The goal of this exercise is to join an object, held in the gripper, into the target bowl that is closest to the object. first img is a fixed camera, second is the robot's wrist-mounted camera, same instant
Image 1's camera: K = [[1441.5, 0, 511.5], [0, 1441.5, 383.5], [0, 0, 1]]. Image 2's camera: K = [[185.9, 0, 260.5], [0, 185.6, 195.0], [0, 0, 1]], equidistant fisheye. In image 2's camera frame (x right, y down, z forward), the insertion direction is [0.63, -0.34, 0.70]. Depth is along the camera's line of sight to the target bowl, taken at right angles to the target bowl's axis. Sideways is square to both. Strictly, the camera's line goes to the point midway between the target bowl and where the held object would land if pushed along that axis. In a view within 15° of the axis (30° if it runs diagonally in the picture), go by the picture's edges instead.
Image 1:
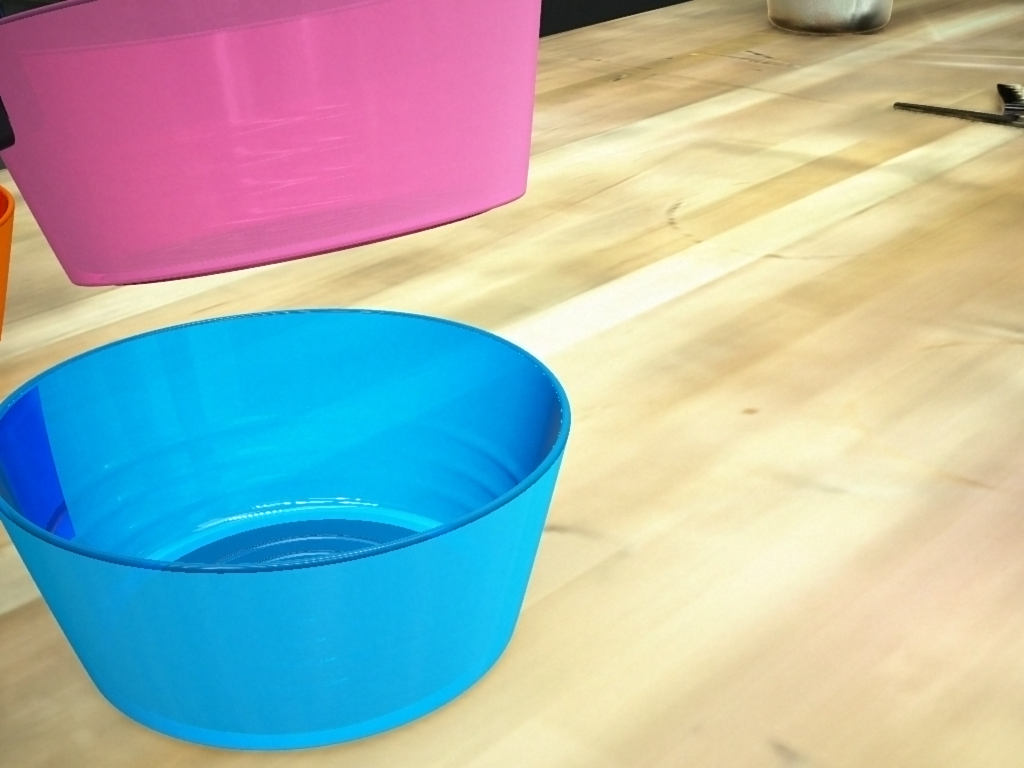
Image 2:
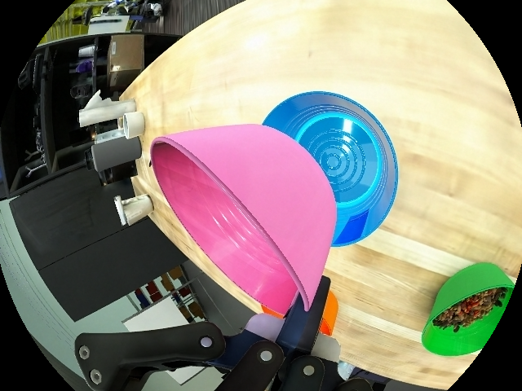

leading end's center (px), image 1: (305, 241)
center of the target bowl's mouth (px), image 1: (280, 416)
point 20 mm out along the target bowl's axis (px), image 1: (270, 326)
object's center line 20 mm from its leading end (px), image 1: (284, 145)
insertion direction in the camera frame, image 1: [0.03, 0.91, 0.41]
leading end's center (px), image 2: (270, 193)
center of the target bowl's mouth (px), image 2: (314, 175)
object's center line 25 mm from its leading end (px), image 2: (243, 216)
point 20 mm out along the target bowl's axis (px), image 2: (302, 183)
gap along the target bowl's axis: 31.5 mm
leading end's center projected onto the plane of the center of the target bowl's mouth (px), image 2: (294, 179)
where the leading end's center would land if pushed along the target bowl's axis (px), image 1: (317, 379)
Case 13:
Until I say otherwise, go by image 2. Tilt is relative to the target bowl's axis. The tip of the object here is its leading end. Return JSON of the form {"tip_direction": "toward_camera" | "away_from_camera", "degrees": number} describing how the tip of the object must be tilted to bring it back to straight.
{"tip_direction": "away_from_camera", "degrees": 13}
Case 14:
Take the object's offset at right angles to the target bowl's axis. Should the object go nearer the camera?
Yes
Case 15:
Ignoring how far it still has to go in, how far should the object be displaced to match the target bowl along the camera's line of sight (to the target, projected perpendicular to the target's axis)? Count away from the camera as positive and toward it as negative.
-18.1 mm
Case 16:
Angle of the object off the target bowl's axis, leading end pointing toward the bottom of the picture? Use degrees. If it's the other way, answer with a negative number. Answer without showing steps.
-10
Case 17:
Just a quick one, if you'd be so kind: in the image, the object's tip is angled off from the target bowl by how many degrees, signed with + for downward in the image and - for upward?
-10°
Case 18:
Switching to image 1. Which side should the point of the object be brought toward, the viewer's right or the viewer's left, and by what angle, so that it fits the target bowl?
The viewer's left, 7°
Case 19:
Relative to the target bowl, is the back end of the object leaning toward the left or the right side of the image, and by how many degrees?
Toward the left side, 7 degrees
